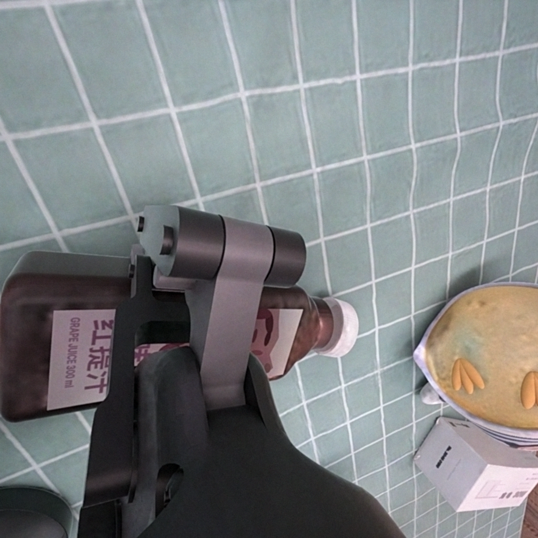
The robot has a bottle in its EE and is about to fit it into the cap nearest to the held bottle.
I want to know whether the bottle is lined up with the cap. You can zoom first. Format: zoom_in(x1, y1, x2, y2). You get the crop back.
zoom_in(230, 260, 350, 380)
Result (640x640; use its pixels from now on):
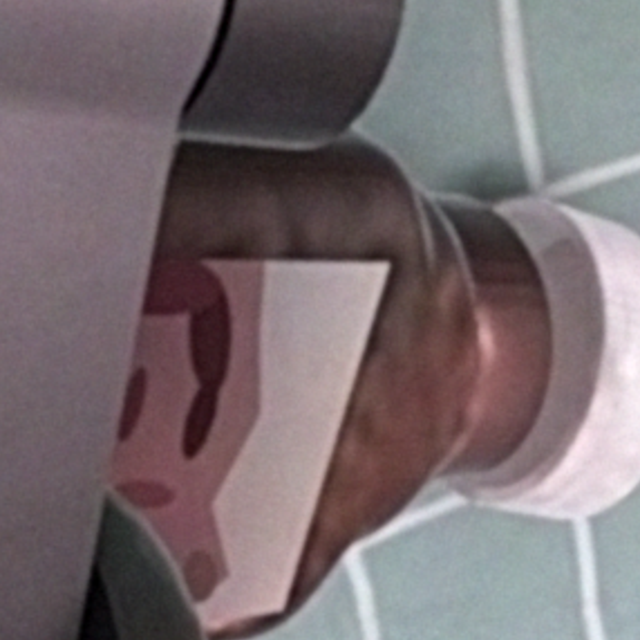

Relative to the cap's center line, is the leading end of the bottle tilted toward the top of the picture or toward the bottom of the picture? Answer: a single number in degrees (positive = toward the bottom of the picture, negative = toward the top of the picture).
-12.0

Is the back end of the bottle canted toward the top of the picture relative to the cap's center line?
No
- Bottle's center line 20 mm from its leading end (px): (332, 338)
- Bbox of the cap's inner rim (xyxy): [420, 212, 595, 489]
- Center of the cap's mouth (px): (500, 347)
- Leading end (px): (451, 334)
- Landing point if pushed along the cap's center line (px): (501, 347)
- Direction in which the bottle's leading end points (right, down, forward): [0.83, 0.08, 0.56]

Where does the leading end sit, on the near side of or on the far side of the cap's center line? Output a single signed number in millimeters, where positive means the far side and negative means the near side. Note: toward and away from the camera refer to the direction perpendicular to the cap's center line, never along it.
0

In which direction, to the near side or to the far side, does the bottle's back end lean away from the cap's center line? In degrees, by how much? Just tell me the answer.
9.6 degrees to the near side
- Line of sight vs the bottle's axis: 46.8 degrees
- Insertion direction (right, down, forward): [0.87, 0.29, 0.39]
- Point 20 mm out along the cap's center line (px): (376, 314)
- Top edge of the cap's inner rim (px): (530, 211)
